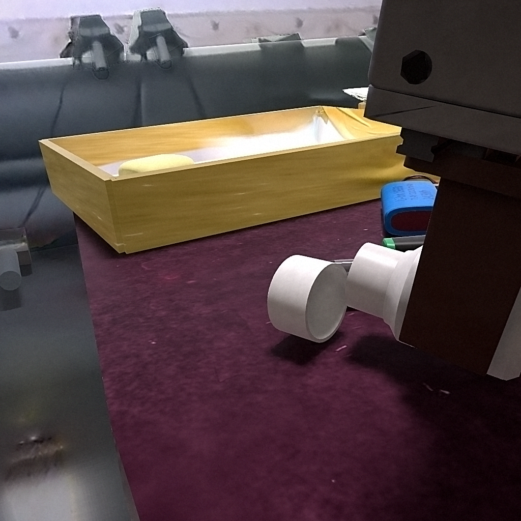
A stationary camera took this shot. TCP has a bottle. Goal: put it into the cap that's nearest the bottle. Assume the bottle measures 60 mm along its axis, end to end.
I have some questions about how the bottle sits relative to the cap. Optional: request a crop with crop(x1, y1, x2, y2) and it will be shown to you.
crop(221, 130, 521, 430)
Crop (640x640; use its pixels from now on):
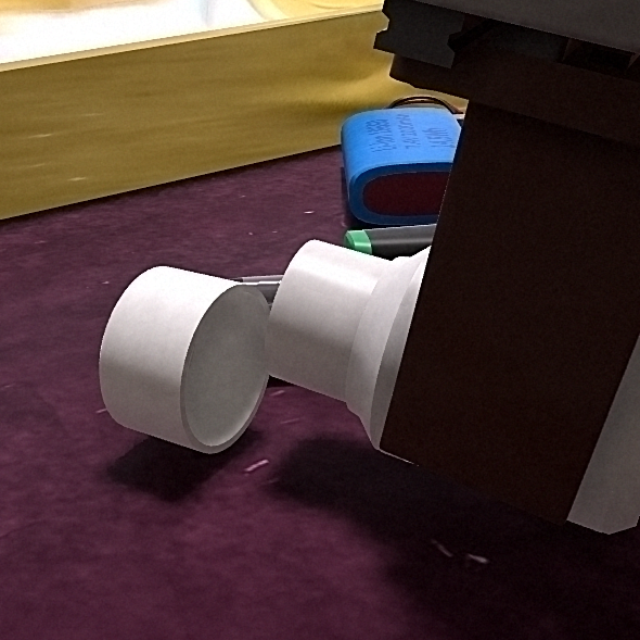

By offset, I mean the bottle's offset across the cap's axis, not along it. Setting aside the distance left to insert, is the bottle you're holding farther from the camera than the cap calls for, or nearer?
Farther

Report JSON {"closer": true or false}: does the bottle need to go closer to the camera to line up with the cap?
{"closer": true}
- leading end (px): (295, 308)
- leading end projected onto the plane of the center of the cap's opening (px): (256, 300)
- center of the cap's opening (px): (229, 369)
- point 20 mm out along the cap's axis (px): (333, 397)
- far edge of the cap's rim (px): (265, 376)

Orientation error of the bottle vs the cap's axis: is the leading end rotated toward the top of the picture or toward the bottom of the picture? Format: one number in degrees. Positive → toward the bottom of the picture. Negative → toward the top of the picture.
-4

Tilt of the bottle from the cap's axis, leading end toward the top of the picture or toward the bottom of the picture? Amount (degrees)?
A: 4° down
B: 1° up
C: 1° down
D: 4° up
D
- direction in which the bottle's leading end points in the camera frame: [-0.83, -0.28, 0.48]

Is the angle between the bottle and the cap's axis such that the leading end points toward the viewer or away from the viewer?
toward
